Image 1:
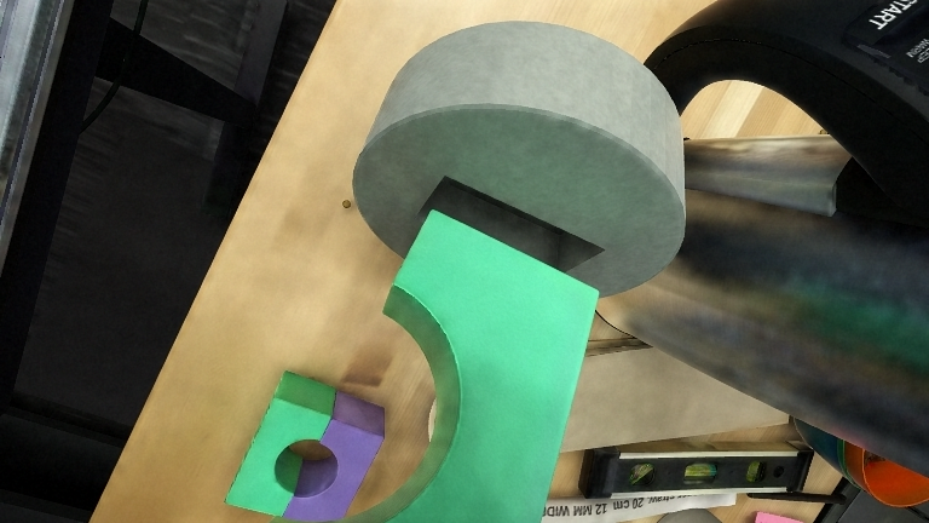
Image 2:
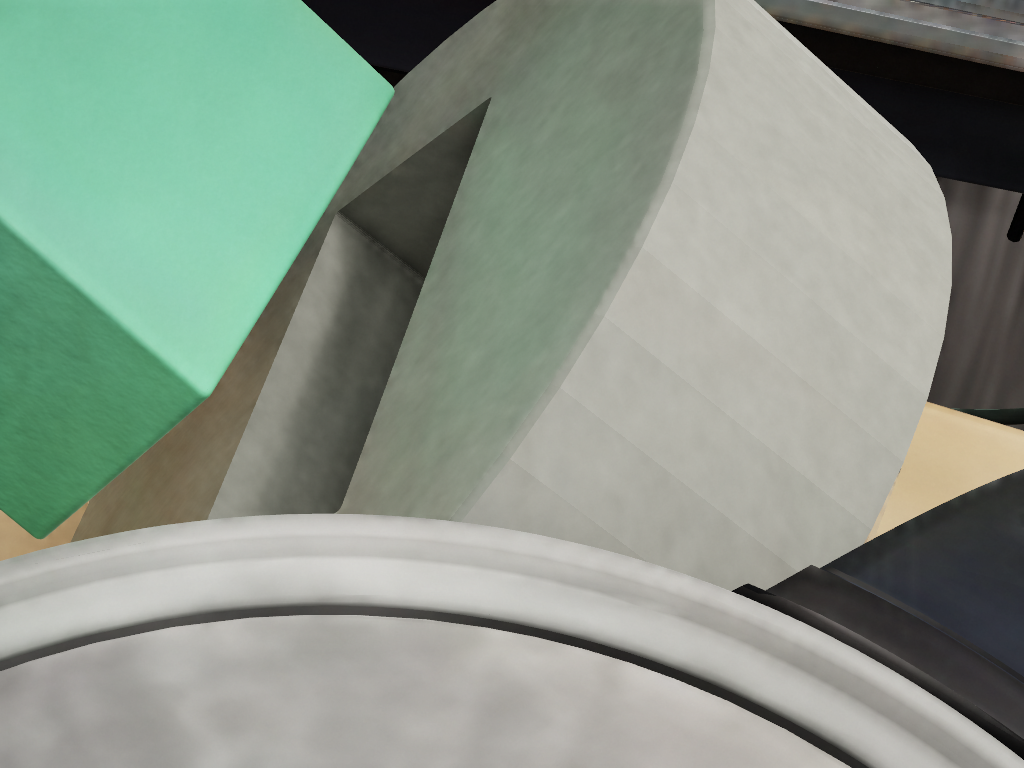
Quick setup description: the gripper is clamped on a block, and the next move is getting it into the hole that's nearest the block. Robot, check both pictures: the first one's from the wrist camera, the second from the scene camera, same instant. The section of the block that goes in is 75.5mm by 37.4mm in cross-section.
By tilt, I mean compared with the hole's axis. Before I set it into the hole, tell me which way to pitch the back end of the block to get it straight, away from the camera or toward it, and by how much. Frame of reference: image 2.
Toward the camera by 7°
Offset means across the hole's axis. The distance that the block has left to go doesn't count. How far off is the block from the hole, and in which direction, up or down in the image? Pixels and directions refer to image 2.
4.2 mm down
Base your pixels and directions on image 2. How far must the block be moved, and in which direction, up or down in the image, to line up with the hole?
4.2 mm up
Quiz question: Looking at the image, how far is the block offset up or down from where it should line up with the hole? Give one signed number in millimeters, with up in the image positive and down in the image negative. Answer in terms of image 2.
-4.2 mm
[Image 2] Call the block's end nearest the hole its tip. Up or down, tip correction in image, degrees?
Up 5°
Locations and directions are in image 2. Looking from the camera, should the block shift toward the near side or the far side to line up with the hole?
Near side
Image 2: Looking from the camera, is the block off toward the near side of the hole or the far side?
Far side
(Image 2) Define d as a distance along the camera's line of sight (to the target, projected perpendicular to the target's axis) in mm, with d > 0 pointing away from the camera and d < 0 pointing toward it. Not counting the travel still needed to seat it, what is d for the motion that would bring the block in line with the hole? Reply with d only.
-1.3
